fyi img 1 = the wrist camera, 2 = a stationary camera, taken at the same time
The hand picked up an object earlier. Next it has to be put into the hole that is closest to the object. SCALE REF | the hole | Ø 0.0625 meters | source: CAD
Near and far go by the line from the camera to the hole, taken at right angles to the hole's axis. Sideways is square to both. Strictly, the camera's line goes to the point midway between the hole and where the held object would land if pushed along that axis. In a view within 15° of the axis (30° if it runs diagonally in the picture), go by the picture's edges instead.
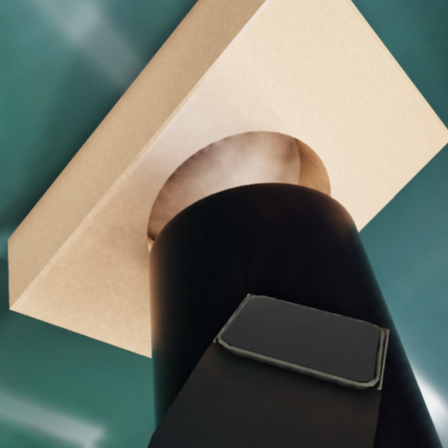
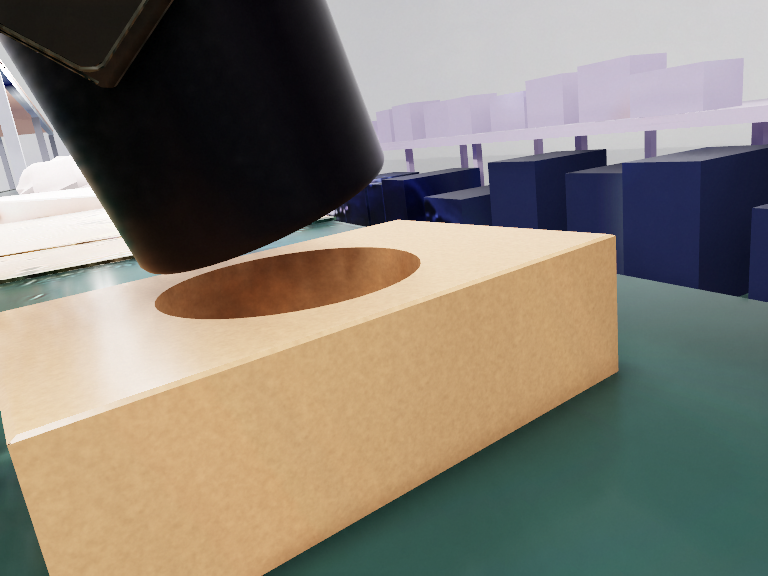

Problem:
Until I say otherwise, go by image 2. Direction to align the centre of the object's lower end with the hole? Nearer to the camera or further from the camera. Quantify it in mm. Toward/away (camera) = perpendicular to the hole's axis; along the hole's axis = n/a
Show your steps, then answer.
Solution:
Image 2: leading end at (264, 206), hole at (291, 276)
Image 1: leading end at (253, 256), hole at (244, 221)
Let g be the gap along the axis, d the offset away from image 2's camera, and s the offset to the right in image 2
s ≈ -3.5 mm
In image 2 it looks 17.2 mm out along the axis: 0.98 g + 0.21 d = 17.2
In image 1 it looks 10.1 mm out along the axis: 0.65 g - 0.75 d + 0.09 s = 10.1
Solving: g = 17.3 mm, d = 1.1 mm
Answer: 1.1 mm nearer
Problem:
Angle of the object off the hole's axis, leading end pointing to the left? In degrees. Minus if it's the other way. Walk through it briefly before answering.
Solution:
Leading end at (264, 206)
30 mm back along its center line: (202, 79)
If it were straight, that would be at (240, 71)
The difference has a component of 38.3 px to the left
At about 4.73 px/mm, that's 38.3 / 4.73 = 8.1 mm
Its tail end leans asin(8.1 / 30) = 16° that way, so its leading end points to the right
Answer: -16
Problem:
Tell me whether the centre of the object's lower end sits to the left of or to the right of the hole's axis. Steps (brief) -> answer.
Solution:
Leading end at (264, 206), hole at (291, 276)
Gap along the axis ≈ 17.3 mm
Pushed straight in, it lands at (276, 277)
Its miss has a component of 14.6 px to the left
Scale that way ≈ 4.2 px/mm
Offset = 14.6 / 4.2 = 3.5 mm
Answer: left
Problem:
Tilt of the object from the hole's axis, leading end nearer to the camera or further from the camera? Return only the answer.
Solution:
further
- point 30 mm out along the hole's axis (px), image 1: (283, 281)
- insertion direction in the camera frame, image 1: [-0.36, -0.55, 0.76]
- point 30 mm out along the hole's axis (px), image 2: (269, 149)
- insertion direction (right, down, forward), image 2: [0.12, 0.96, 0.26]
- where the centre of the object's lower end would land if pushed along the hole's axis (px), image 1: (233, 224)
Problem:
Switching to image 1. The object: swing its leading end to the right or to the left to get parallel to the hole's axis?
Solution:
left
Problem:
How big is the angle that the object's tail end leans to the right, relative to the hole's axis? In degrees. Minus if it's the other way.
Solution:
-16
